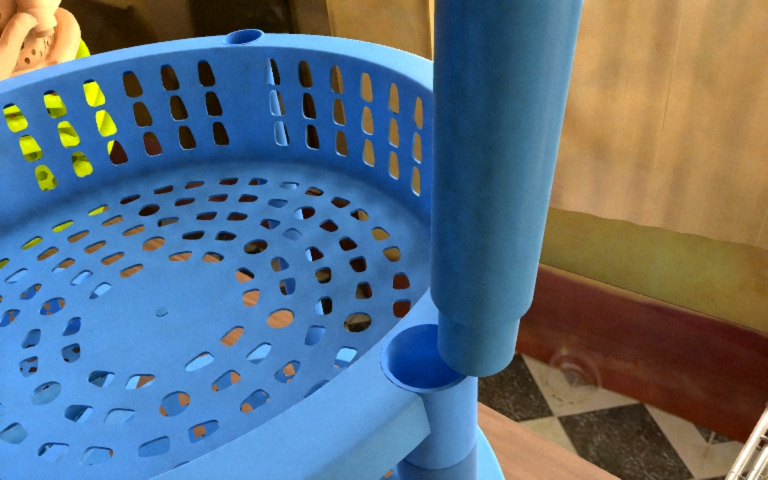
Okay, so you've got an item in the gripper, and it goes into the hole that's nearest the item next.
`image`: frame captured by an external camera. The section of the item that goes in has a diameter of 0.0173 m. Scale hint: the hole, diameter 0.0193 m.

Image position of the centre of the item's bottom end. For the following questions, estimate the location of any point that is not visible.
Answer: (475, 347)
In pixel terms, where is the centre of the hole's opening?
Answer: (427, 354)
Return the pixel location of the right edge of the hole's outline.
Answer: (470, 353)
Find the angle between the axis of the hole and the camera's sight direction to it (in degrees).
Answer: 42
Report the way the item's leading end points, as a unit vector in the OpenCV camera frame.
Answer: [0.03, 0.75, 0.66]
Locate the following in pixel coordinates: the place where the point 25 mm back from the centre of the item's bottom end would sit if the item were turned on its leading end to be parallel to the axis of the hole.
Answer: (473, 262)
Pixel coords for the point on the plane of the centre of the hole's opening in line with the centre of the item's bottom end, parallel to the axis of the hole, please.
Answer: (475, 357)
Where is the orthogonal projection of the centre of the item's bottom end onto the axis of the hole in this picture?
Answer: (426, 345)
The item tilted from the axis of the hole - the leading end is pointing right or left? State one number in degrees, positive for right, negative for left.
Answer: -4
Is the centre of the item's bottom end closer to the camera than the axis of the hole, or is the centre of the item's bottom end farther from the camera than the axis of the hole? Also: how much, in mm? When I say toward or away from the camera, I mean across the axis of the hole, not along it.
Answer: 1.3 mm closer
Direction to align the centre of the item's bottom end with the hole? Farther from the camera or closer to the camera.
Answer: Farther
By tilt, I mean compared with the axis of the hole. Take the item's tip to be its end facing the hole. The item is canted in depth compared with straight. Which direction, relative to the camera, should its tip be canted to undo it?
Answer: Toward the camera
